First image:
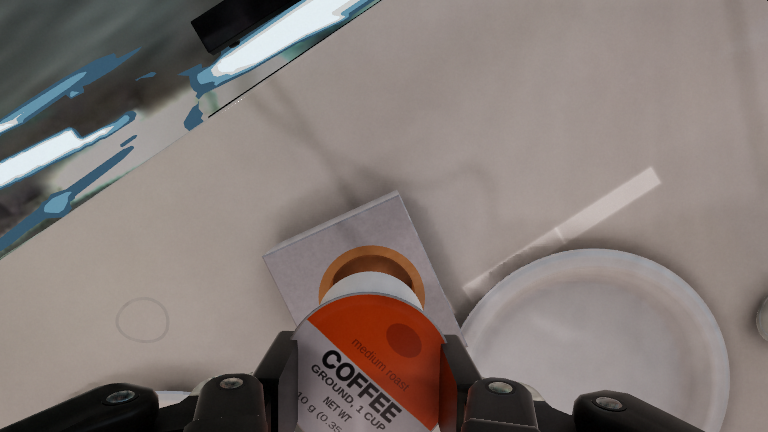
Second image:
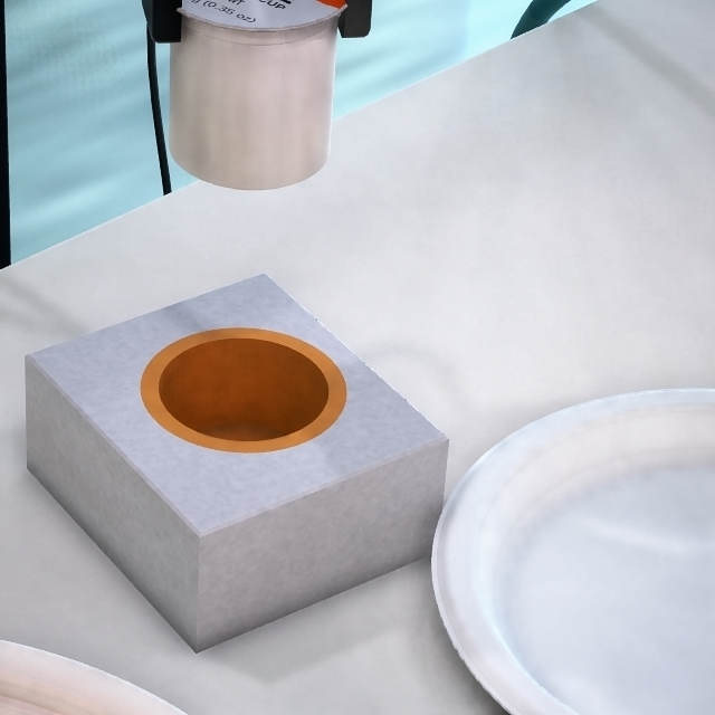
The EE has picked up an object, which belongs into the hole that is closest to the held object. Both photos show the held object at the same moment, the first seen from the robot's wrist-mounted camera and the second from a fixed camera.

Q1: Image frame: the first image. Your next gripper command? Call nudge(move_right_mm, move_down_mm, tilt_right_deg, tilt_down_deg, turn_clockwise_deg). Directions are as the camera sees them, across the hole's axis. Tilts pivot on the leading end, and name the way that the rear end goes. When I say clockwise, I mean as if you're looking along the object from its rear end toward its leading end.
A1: nudge(-0.4, 8.6, 0, 1, 0)
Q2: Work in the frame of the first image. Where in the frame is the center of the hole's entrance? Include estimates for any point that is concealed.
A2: (371, 297)
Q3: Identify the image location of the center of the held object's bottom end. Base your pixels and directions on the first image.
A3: (370, 324)
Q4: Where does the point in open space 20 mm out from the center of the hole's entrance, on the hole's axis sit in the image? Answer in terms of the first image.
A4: (371, 310)
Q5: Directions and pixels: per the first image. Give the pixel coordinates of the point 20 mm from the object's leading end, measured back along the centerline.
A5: (369, 344)
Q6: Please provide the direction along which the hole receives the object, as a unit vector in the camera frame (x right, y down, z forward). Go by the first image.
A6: [-0.01, -0.11, 0.99]
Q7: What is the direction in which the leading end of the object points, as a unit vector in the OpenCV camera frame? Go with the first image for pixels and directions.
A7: [-0.01, -0.09, 1.00]
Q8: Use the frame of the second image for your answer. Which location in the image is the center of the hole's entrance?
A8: (243, 388)
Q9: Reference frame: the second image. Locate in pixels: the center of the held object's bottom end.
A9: (249, 150)
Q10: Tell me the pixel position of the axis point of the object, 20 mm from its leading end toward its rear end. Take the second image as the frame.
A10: (252, 76)
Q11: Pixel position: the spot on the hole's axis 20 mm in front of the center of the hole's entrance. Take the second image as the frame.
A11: (246, 323)
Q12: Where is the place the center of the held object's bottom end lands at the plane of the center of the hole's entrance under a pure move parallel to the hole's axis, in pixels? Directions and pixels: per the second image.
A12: (240, 367)
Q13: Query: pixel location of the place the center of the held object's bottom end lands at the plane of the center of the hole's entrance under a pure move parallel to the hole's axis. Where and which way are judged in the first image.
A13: (372, 280)
